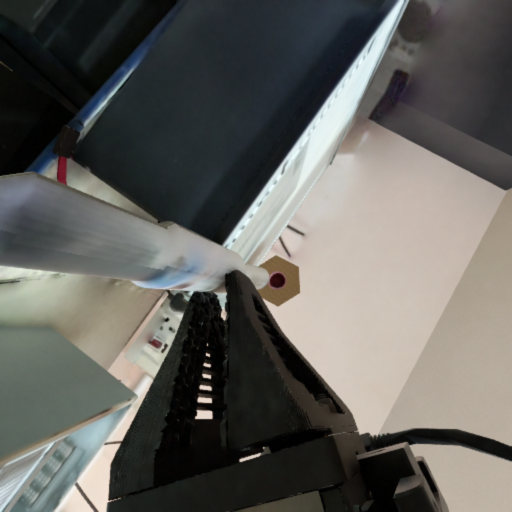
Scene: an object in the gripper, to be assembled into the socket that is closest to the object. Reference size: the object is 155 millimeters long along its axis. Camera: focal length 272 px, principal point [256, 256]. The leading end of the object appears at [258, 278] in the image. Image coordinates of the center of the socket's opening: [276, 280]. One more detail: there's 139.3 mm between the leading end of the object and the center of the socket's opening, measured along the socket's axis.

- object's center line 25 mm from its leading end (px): [244, 274]
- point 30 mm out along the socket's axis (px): [275, 280]
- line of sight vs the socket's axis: 3 degrees
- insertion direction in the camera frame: [0.12, 0.09, 0.99]
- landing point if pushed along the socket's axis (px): [271, 279]

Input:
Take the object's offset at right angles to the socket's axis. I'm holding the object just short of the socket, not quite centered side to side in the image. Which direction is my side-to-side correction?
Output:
Rightward.

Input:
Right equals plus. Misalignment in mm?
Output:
-7.0 mm

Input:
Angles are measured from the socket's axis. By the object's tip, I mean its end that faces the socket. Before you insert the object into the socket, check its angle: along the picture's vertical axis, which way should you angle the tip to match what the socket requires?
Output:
Up

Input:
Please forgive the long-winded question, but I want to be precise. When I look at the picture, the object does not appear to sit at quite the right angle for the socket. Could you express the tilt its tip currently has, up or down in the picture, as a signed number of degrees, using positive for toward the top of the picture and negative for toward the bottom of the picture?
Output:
-5°

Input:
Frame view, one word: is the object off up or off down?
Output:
up

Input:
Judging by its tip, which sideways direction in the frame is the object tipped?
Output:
Right

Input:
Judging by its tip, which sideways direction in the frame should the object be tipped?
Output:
Left
